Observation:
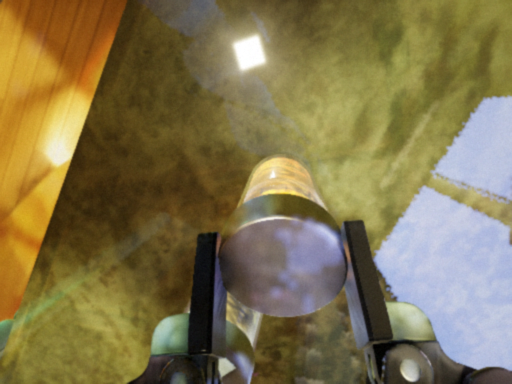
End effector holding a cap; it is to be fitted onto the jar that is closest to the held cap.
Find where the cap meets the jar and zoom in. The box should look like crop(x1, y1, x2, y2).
crop(180, 130, 410, 360)
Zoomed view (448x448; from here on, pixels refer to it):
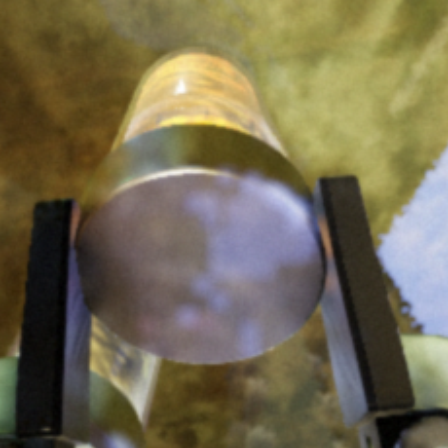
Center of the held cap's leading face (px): x=196, y=227
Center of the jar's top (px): x=197, y=209
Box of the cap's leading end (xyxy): [80, 122, 316, 314]
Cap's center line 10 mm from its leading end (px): x=195, y=263
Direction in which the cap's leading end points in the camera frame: [0.09, -0.48, 0.87]
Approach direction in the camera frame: [0.11, -0.22, 0.97]
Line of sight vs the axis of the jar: 21°
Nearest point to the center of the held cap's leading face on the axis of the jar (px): x=195, y=224
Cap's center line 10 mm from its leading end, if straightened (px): x=194, y=249
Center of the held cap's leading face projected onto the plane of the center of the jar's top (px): x=197, y=211
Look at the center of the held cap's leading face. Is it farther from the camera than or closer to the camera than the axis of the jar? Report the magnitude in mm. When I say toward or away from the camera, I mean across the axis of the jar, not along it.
Farther, 1 mm
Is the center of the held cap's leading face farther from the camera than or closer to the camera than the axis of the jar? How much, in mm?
Farther, 1 mm
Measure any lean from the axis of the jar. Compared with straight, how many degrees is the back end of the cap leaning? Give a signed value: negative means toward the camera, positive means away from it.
+16°
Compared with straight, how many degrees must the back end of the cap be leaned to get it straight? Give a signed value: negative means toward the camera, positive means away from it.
-16°
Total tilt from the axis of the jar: 16°
